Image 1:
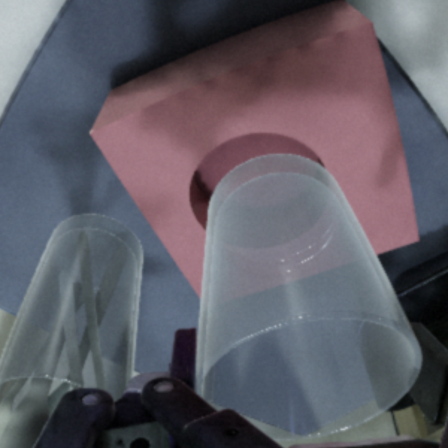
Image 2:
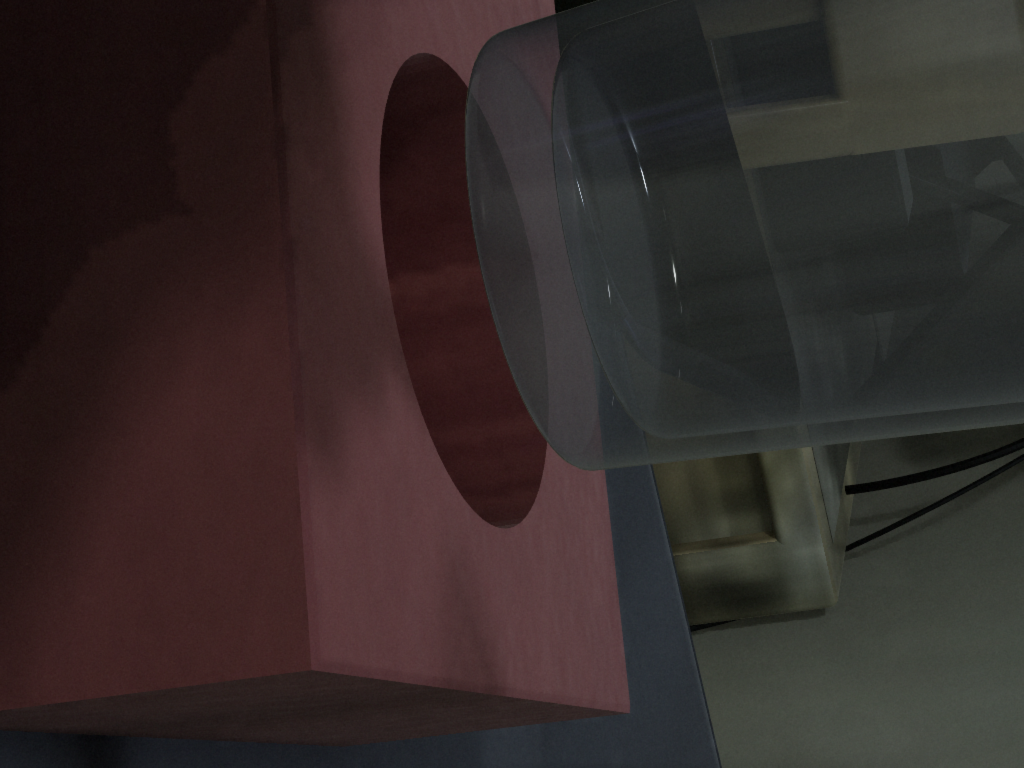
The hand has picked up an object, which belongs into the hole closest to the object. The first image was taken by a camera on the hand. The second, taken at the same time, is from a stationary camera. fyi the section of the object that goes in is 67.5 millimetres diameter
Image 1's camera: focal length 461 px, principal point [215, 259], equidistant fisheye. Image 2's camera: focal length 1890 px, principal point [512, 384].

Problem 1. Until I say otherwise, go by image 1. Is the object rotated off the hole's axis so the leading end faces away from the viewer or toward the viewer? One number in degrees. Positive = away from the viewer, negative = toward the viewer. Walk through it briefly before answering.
If it were straight, the object would be seen about 37° from end-on
It's seen about 37° from end-on
Its tail end leans 37 - 37 = 0°
=> 0
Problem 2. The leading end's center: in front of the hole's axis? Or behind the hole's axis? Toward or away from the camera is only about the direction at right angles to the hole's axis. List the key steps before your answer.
Image 1: leading end at [275, 210], hole at [260, 195]
Image 2: leading end at [538, 254], hole at [473, 290]
Let g be the gap along the axis, d the offset away from image 1's camera, and s the offset to the right in image 1
s ≈ 6.2 mm
In image 1 it looks 8.3 mm out along the axis: 0.58 g + 0.82 d - 0.02 s = 8.3
In image 2 it looks 10.3 mm out along the axis: 0.95 g + 0.26 d + 0.15 s = 10.3
Solving: g = 8.7 mm, d = 4.1 mm
=> behind
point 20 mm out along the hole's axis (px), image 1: [264, 220]
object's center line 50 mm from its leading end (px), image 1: [291, 286]
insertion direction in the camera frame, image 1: [-0.01, -0.68, 0.73]
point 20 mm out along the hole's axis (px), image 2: [607, 265]
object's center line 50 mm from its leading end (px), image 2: [883, 181]
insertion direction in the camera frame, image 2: [-0.94, 0.16, 0.29]
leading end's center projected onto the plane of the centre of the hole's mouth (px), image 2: [482, 265]
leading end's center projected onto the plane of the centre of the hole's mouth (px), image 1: [273, 200]
